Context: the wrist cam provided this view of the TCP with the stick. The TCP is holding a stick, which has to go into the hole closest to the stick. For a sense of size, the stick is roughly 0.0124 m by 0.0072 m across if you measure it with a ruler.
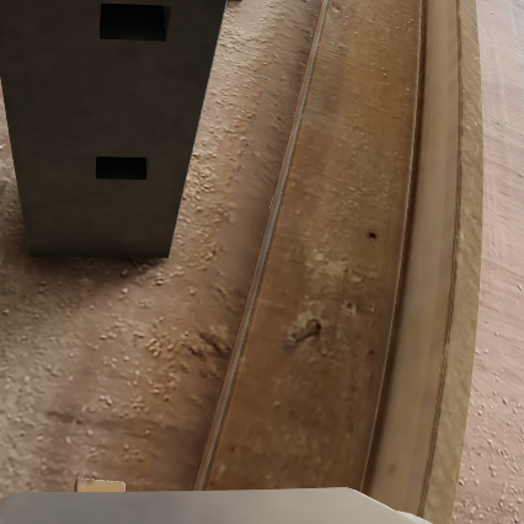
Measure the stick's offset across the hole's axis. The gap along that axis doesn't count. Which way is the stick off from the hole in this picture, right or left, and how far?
Left, 6.8 mm

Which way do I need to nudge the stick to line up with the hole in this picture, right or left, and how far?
Right, 6.8 mm

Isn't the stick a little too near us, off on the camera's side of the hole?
Yes
